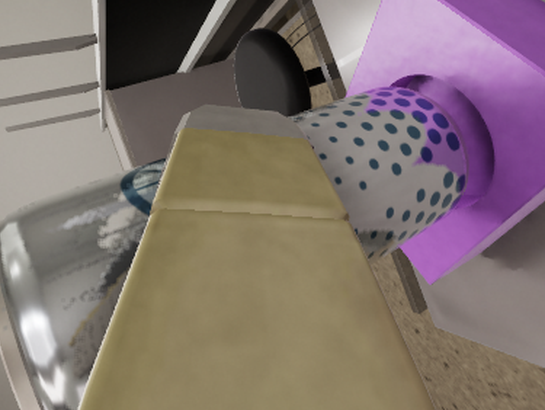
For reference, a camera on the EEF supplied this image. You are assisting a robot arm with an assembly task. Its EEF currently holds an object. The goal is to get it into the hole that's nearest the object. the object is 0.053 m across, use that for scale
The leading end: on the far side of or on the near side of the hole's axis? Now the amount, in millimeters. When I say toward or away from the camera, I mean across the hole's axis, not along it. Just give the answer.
near side, 3.2 mm
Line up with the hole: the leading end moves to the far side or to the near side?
far side
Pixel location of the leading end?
x=411, y=149
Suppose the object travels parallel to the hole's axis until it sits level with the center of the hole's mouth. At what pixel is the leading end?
x=432, y=140
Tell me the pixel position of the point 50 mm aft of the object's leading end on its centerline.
x=310, y=196
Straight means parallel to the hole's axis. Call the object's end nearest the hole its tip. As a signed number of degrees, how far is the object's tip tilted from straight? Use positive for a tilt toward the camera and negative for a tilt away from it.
-6°
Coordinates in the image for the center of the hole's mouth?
x=426, y=143
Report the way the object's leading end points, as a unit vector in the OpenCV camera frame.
[0.83, -0.29, 0.48]
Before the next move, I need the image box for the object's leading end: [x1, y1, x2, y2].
[365, 89, 471, 207]
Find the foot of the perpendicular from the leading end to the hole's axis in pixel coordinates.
x=406, y=152
